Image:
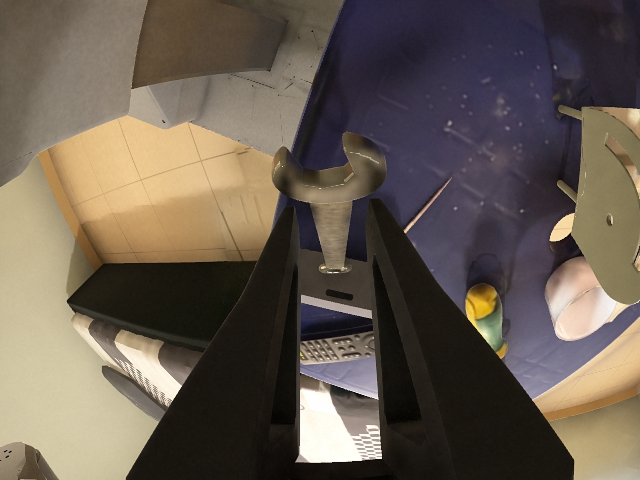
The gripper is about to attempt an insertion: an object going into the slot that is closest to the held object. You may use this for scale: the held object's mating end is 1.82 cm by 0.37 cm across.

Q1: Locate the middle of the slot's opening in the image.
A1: [339, 294]
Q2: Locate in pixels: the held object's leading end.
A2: [335, 270]
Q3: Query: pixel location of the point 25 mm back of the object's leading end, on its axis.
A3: [334, 262]
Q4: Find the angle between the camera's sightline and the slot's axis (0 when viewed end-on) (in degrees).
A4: 18
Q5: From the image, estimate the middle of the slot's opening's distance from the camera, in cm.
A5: 19.0 cm
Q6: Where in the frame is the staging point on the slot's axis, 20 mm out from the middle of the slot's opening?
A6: [339, 284]
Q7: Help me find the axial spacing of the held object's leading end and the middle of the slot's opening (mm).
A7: 30
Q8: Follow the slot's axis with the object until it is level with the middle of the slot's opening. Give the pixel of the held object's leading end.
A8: [336, 288]
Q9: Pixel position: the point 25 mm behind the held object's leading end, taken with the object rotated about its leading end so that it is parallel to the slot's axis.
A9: [334, 251]
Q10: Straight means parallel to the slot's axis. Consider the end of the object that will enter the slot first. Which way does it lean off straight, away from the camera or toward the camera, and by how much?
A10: Away from the camera, 14°
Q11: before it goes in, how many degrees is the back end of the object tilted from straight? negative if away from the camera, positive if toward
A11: +14°
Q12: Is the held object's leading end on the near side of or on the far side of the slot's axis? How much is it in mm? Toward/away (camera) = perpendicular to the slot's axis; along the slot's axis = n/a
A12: 5 mm to the far side
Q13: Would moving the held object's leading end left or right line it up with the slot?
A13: Right
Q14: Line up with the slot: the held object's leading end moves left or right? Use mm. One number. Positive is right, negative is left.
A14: 2
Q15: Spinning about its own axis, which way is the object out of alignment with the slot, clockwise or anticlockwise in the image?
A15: It's out anticlockwise.
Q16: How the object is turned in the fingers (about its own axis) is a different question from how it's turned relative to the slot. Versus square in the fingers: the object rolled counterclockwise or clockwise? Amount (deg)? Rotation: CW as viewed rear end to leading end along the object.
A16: 0 degrees
